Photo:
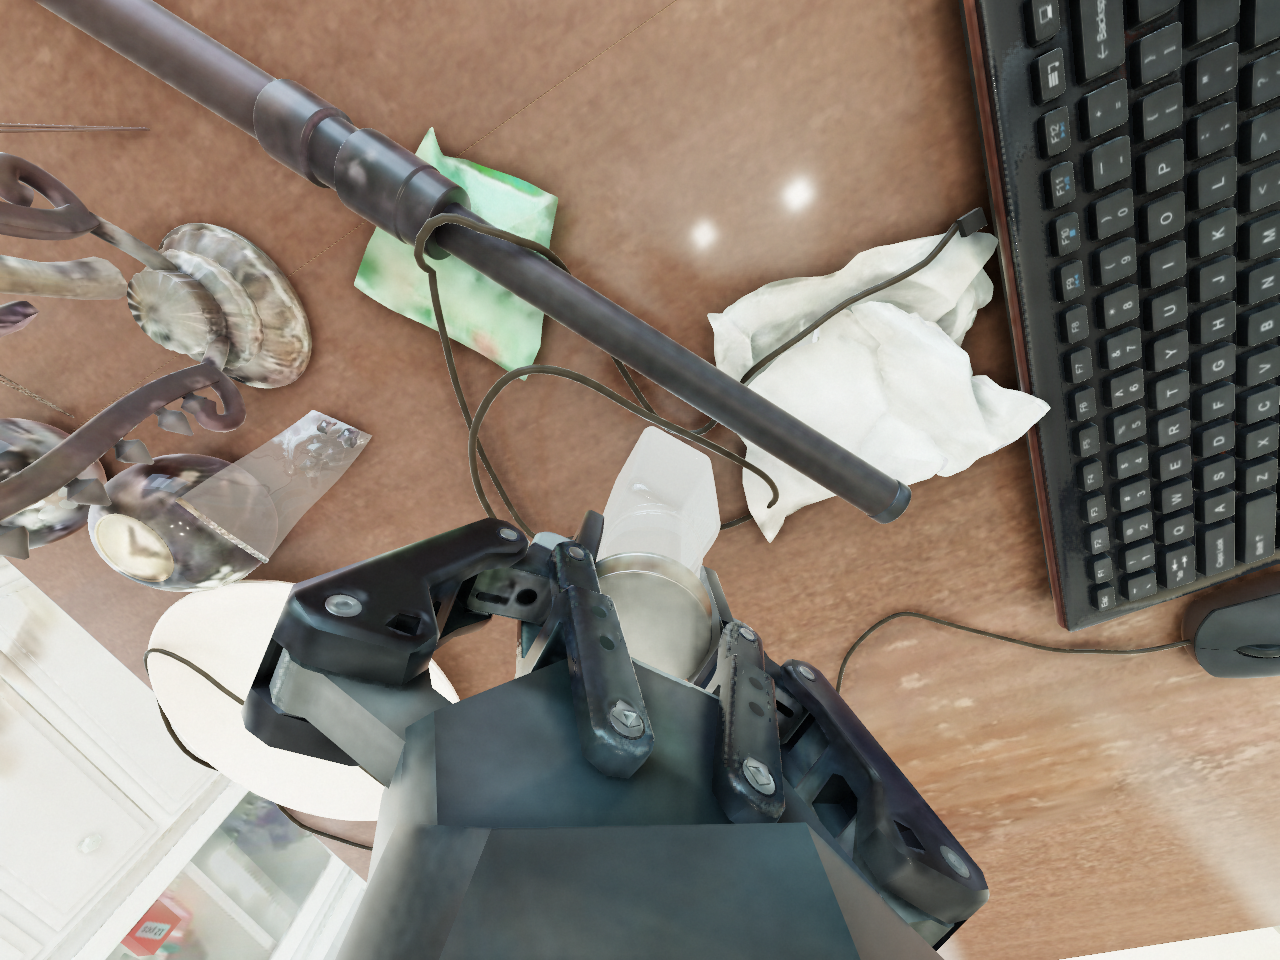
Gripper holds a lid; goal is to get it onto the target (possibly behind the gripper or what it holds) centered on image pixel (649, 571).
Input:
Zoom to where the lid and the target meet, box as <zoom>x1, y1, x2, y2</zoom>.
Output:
<zoom>460, 480, 730, 750</zoom>
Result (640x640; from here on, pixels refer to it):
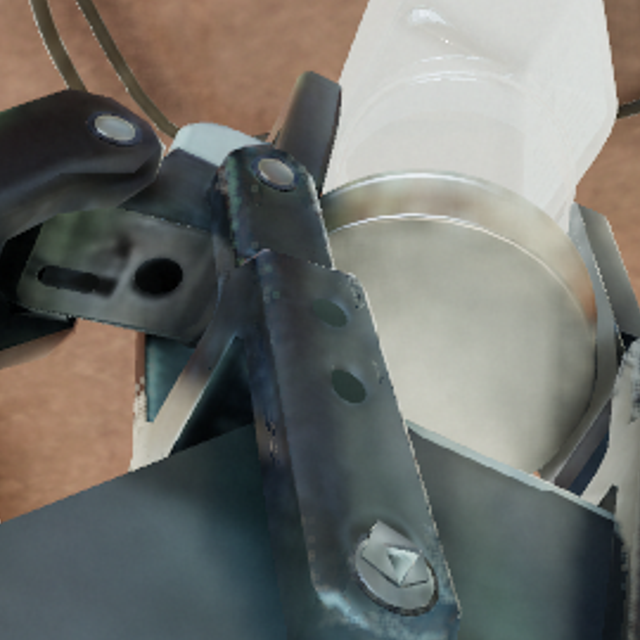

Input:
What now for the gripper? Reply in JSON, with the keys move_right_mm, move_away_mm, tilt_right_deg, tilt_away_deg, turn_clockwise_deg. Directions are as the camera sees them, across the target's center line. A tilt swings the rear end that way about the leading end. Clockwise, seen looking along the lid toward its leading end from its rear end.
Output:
{"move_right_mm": 2.2, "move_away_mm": -0.2, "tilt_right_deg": -1, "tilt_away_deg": 2, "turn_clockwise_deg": 0}
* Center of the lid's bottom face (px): [424, 316]
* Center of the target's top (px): [449, 216]
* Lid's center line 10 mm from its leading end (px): [419, 365]
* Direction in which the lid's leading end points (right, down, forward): [0.05, -0.35, 0.94]
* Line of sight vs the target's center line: 33°
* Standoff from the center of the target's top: 23.7 mm
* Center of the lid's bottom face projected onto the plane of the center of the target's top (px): [435, 216]
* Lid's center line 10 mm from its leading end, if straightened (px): [418, 367]
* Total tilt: 2°
